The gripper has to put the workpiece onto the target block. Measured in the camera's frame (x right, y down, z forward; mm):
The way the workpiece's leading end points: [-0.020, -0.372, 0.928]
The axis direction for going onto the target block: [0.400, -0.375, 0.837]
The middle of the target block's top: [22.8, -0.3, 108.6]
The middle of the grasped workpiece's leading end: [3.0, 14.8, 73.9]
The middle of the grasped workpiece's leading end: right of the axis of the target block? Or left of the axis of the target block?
Left
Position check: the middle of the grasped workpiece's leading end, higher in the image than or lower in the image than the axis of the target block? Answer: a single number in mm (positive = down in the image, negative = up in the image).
0
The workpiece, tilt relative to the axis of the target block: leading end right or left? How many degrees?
25° left
